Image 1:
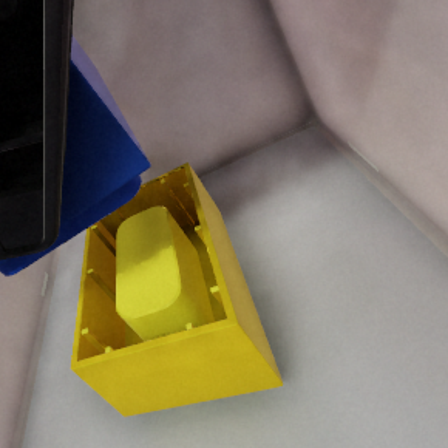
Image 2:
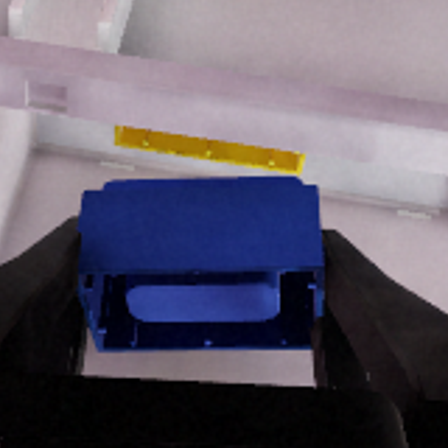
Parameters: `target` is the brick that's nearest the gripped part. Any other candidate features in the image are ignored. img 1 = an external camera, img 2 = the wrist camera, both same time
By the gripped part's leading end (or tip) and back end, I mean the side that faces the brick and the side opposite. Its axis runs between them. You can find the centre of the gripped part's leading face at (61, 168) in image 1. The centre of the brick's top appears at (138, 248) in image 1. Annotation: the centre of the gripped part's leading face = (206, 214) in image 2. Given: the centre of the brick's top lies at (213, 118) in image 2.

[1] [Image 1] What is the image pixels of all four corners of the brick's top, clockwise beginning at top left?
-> (87, 210), (188, 160), (239, 324), (68, 371)
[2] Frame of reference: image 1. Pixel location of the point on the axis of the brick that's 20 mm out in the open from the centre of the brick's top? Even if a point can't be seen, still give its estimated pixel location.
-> (88, 185)
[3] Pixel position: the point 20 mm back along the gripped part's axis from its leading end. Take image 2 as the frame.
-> (203, 295)
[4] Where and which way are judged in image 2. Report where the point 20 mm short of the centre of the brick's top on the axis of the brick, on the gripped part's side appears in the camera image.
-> (203, 183)
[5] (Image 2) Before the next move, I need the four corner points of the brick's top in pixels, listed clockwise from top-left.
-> (116, 54), (326, 87), (301, 176), (112, 146)
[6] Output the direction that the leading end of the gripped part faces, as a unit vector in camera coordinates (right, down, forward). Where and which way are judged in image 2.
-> [0.03, -0.70, 0.71]
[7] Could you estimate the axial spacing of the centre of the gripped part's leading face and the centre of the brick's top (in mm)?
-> 27.1 mm
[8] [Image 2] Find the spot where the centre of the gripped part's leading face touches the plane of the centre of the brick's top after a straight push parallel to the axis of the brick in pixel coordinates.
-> (219, 123)
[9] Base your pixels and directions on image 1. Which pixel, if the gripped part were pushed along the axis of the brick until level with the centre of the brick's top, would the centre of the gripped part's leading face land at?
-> (133, 255)
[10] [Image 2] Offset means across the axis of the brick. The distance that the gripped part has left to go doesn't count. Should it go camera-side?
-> Yes.
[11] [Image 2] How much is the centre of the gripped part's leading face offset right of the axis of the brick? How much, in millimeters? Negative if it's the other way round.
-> 1.6
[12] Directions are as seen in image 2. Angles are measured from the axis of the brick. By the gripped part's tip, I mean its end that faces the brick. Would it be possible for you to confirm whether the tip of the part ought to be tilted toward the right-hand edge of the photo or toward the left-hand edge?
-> It ought to be tilted toward the right-hand edge.
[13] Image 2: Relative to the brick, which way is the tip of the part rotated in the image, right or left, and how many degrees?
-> Left, 5 degrees
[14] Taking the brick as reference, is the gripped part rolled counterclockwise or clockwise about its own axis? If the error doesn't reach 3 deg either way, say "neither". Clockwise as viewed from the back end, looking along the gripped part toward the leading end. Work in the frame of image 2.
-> Counterclockwise
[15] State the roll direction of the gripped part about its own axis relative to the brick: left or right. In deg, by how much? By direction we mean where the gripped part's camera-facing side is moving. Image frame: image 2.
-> Left, 10 deg
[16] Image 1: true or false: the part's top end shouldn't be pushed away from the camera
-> false
